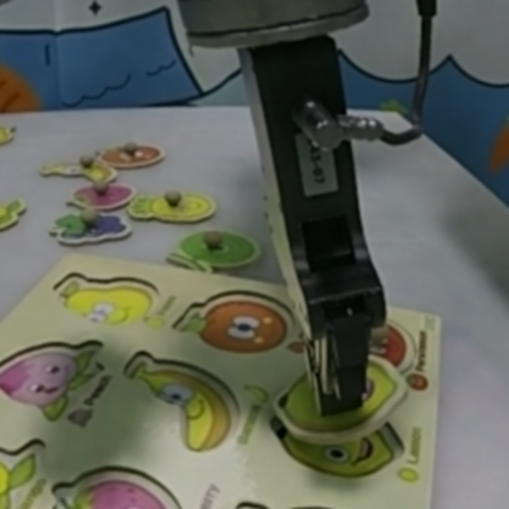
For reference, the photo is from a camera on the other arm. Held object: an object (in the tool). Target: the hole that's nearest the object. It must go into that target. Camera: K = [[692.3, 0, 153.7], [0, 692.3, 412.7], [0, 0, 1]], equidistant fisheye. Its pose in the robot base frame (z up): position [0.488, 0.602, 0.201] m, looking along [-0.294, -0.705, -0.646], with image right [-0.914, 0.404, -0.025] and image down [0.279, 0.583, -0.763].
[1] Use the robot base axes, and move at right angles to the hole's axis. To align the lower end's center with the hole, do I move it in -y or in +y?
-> +y
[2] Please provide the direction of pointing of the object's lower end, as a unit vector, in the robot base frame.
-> [-0.39, 0.17, -0.90]
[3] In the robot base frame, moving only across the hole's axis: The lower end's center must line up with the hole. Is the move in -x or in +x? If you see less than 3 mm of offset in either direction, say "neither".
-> neither
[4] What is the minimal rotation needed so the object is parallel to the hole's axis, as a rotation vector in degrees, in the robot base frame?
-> [-10, -23, 0]
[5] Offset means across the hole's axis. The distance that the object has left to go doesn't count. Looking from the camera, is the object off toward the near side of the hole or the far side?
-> Far side
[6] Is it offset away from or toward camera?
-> Away
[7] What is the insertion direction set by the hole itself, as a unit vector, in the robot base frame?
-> [0.00, 0.00, -1.00]
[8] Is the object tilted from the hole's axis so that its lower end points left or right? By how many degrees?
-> Right, 23.8 deg
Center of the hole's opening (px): x=338, y=434
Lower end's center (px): x=341, y=400
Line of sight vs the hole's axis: 49.2 deg
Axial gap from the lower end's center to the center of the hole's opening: 16 mm
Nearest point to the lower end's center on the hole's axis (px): x=343, y=404
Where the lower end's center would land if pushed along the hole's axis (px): x=335, y=430
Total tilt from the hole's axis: 25.2 deg
